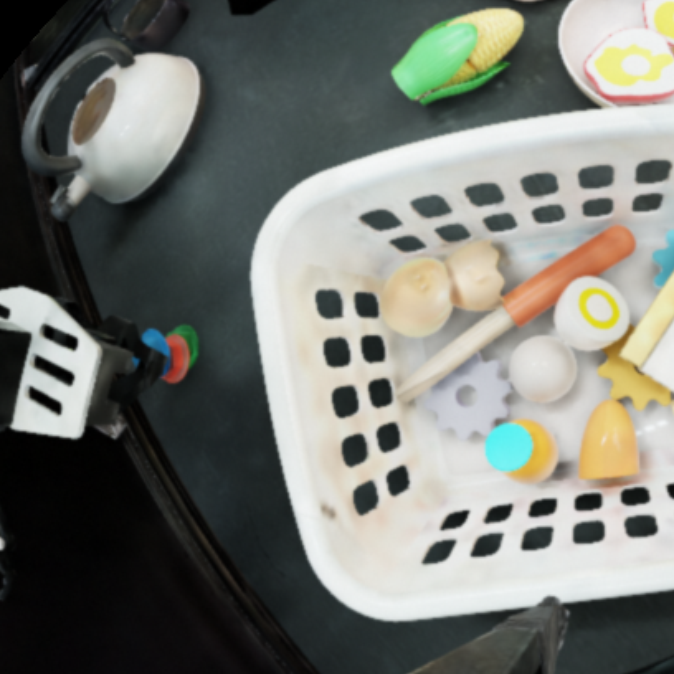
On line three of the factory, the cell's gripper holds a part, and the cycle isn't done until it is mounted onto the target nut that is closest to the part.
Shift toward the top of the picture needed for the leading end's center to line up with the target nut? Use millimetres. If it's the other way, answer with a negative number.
-5.4
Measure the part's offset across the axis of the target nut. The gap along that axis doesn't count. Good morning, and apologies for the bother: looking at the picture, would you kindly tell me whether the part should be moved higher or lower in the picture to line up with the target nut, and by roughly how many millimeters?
Lower, by 5.4 mm
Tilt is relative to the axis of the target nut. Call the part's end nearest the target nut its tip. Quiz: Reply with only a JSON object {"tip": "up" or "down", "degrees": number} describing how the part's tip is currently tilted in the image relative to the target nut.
{"tip": "up", "degrees": 16}
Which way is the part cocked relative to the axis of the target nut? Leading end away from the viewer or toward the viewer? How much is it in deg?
5° toward
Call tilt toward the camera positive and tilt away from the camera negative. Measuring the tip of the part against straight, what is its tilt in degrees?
+5°
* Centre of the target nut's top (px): (162,360)
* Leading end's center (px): (155,353)
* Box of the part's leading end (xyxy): [141, 328, 171, 376]
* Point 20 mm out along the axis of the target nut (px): (142,362)
